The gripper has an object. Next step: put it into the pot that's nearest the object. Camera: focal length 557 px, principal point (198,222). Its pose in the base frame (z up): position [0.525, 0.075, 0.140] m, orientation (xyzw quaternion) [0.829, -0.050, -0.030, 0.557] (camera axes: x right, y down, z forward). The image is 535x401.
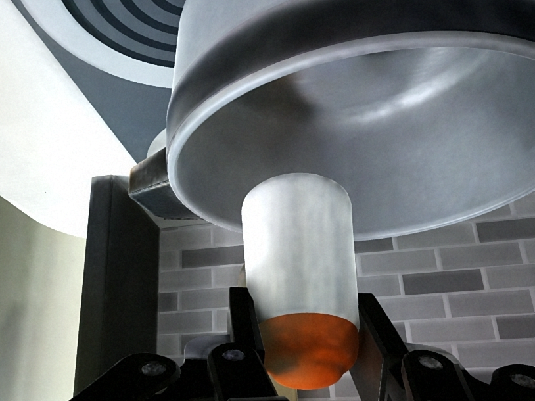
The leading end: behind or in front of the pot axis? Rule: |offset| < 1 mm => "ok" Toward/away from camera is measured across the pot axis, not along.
Behind

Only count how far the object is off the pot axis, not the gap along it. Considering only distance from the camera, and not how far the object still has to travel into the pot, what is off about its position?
It is too far from the camera

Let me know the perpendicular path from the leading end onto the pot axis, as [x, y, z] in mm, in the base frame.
[21.7, 7.1, 0.0]

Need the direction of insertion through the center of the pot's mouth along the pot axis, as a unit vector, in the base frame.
[0.00, 0.00, -1.00]

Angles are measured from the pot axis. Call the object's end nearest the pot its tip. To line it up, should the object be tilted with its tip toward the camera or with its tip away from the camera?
Tilt it 12° with its tip toward the camera.

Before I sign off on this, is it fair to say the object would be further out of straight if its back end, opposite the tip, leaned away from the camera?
No

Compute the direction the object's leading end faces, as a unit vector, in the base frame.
[0.02, -0.21, -0.98]

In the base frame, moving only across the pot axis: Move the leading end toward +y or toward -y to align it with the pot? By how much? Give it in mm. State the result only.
7 mm +y

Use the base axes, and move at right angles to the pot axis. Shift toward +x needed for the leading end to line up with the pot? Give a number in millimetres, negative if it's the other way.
22
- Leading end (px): (295,202)
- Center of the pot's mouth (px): (364,175)
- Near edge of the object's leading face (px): (288,170)
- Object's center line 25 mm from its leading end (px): (299,269)
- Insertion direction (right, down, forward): [-0.01, -0.93, 0.38]
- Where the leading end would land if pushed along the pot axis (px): (294,188)
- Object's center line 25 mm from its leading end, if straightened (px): (300,275)
